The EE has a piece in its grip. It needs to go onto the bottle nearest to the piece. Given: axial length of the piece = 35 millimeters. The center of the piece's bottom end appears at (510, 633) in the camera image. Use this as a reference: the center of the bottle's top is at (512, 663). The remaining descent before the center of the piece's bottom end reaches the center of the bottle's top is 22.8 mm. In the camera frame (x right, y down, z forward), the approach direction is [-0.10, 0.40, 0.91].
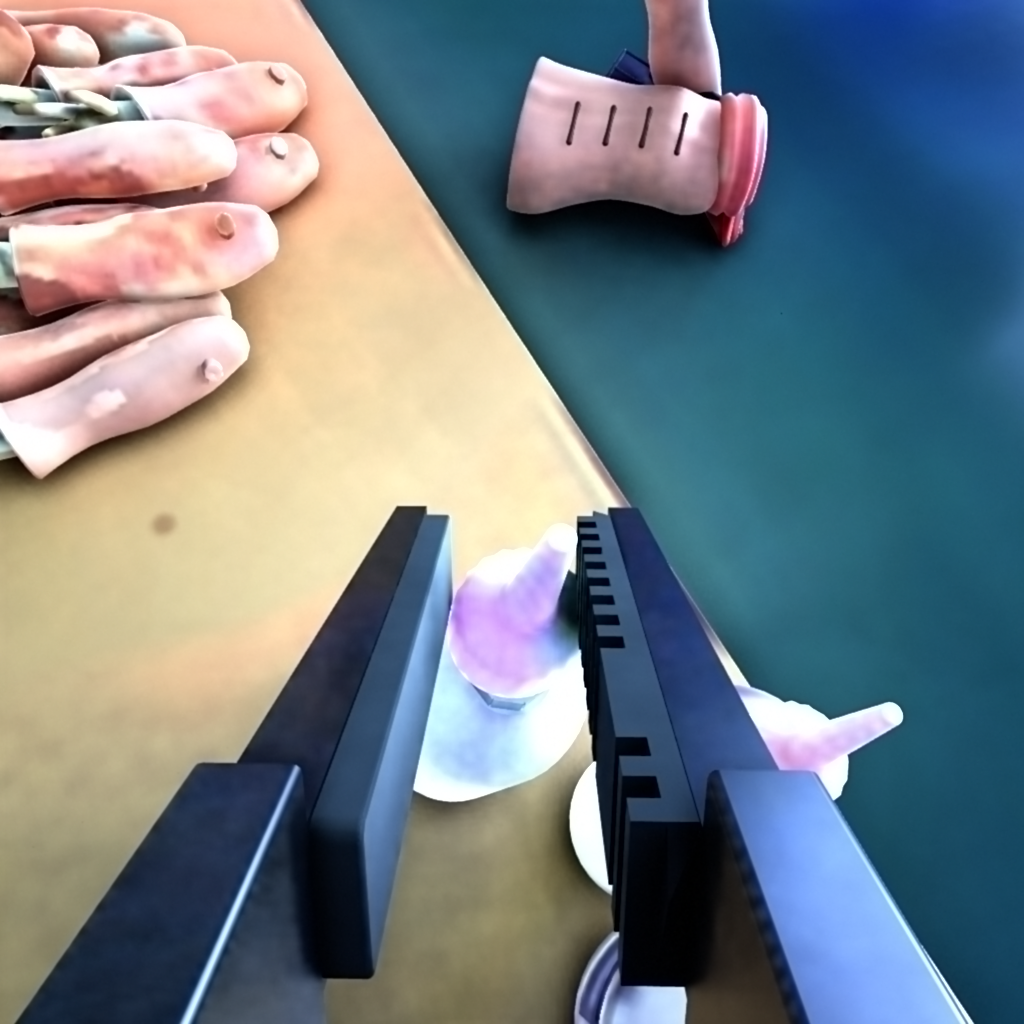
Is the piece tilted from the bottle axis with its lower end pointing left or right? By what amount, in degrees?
left, 1°
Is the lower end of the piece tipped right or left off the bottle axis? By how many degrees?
left, 1°
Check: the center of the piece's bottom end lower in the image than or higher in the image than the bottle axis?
lower
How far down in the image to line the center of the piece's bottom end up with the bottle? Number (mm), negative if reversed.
-1.6
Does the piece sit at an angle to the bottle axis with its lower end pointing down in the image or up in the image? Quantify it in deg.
up, 1°
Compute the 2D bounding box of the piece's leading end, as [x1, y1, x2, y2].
[446, 571, 575, 700]
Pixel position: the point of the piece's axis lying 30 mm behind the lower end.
(548, 554)
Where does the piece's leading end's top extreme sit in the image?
(511, 571)
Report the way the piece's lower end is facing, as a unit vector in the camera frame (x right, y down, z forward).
[-0.12, 0.39, 0.91]
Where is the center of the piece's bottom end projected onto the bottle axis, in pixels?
(531, 622)
